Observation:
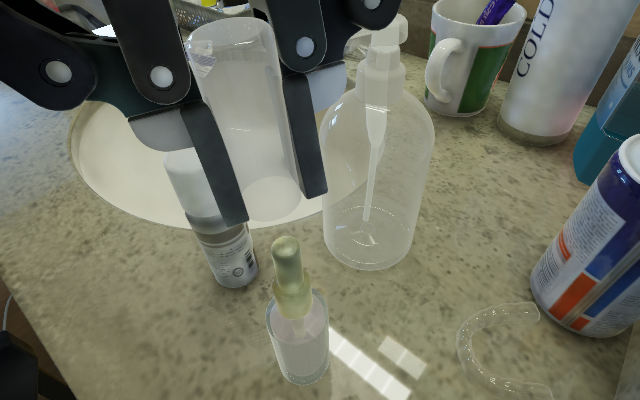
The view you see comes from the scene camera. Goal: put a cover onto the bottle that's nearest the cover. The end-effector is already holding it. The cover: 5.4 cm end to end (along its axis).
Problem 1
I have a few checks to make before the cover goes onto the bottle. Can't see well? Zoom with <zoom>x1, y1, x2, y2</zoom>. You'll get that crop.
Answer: <zoom>140, 80, 380, 320</zoom>
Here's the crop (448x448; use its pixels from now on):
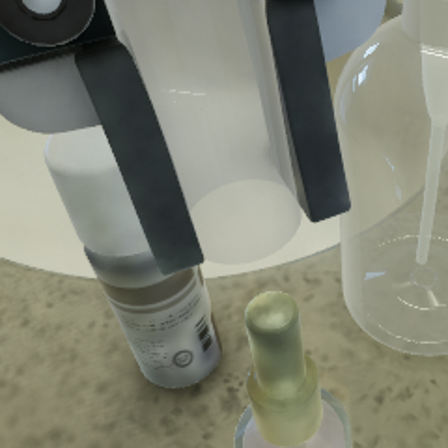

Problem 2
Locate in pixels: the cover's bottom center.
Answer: (243, 219)

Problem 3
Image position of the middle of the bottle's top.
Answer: (271, 310)

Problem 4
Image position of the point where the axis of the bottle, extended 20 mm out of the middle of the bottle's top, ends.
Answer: (259, 249)

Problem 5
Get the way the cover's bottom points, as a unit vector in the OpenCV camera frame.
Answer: [0.08, 0.69, 0.72]

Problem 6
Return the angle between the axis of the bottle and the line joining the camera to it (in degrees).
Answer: 37

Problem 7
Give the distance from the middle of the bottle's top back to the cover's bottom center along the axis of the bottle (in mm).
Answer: 31.7

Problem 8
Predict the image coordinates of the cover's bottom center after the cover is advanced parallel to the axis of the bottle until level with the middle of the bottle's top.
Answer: (264, 323)

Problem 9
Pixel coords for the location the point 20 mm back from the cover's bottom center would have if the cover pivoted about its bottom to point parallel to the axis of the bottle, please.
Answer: (225, 131)

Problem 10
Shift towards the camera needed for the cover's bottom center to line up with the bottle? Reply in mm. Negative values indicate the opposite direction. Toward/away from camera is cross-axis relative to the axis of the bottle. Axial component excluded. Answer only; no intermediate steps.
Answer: -2.9

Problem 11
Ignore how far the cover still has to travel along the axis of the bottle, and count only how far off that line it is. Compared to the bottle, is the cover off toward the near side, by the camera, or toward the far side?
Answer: Toward the near side, 2.9 mm.

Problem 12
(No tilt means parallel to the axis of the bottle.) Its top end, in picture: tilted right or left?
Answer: left

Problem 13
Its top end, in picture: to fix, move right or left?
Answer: right
